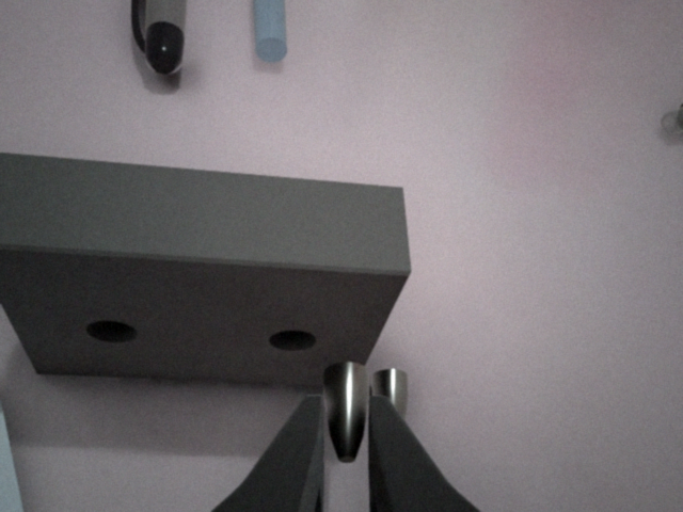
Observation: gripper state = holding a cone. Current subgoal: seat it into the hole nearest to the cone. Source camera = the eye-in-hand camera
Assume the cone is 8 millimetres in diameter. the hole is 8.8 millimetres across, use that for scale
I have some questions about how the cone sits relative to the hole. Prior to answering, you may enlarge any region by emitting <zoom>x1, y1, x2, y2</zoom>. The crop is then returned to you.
<zoom>220, 242, 490, 512</zoom>
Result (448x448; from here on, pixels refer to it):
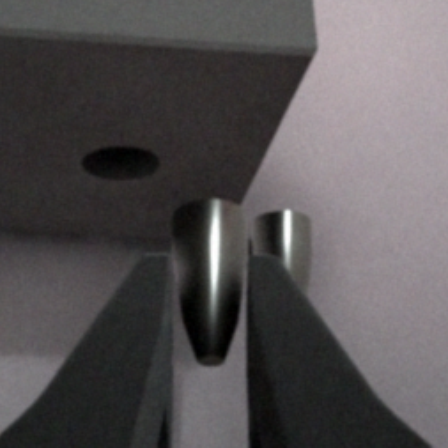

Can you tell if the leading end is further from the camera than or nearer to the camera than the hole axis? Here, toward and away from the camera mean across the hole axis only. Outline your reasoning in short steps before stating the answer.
Leading end at [209, 214], hole at [121, 163]
Gap along the axis ≈ 7.3 mm
Pushed straight in, it lands at [207, 152]
Its miss has a component of 9.9 px nearer to the camera
Scale that way ≈ 3.99 px/mm
Offset = 9.9 / 3.99 = 2.5 mm
Answer: nearer

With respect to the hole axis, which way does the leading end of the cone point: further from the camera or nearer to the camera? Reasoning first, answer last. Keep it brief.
If it were straight, the cone would be seen about 67° from end-on
It's seen about 62° from end-on
Its tail end leans 67 - 62 = 5° nearer to the camera, so its leading end points further from the camera
Answer: further

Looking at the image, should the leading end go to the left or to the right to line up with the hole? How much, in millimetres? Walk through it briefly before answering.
Leading end at [209, 214], hole at [121, 163]
Gap along the axis ≈ 7.3 mm
Pushed straight in, it lands at [207, 152]
Its miss has a component of 86.5 px to the right
Scale that way ≈ 9.04 px/mm
Offset = 86.5 / 9.04 = 9.6 mm
Answer: left, 9.6 mm
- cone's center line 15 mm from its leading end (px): [211, 351]
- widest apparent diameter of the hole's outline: 78 px
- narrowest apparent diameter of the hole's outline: 34 px
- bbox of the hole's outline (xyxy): [81, 146, 160, 180]
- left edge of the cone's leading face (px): [172, 214]
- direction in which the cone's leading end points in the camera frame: [-0.01, -0.79, 0.61]
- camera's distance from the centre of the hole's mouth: 12.6 cm
